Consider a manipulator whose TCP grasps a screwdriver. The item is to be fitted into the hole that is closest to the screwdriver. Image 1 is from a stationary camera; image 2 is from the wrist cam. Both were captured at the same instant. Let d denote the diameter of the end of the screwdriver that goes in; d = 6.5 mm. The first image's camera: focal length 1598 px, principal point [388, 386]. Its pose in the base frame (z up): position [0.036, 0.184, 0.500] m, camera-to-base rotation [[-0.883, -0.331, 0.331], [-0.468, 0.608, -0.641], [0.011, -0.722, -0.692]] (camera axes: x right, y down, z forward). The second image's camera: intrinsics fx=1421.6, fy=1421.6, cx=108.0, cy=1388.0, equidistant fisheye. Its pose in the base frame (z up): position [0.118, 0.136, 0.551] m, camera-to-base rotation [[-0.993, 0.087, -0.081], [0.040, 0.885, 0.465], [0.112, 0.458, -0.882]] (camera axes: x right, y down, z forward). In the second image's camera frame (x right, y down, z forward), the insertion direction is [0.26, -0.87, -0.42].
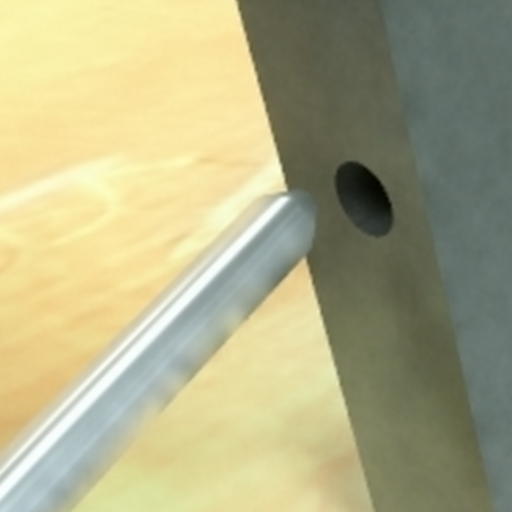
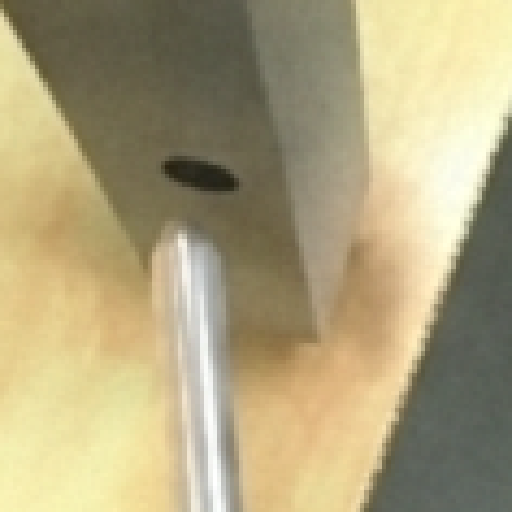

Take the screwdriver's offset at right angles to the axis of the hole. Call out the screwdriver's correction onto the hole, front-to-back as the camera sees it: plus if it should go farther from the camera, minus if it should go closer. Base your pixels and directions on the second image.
+3 mm

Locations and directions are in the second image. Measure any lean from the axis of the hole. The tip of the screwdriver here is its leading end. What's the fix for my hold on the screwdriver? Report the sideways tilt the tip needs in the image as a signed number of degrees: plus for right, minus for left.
18.8°

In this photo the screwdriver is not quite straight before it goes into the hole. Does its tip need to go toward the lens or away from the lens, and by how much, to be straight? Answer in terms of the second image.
Toward the lens, 2.1°
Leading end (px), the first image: [302, 204]
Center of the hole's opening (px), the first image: [363, 199]
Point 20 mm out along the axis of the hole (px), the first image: [191, 300]
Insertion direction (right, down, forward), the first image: [0.71, -0.48, 0.51]
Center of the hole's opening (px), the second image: [199, 175]
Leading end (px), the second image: [182, 224]
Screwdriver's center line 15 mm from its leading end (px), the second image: [194, 365]
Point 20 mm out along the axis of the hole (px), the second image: [145, 350]
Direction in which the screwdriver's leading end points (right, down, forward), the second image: [-0.07, -0.91, -0.42]
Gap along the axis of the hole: 7 mm
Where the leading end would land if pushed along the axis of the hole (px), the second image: [201, 163]
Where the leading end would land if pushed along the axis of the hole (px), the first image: [360, 170]

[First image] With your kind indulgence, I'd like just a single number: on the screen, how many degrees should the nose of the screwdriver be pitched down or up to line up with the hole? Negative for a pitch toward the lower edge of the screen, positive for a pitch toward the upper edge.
-11.0°

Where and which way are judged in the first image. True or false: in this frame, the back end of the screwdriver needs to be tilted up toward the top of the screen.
True
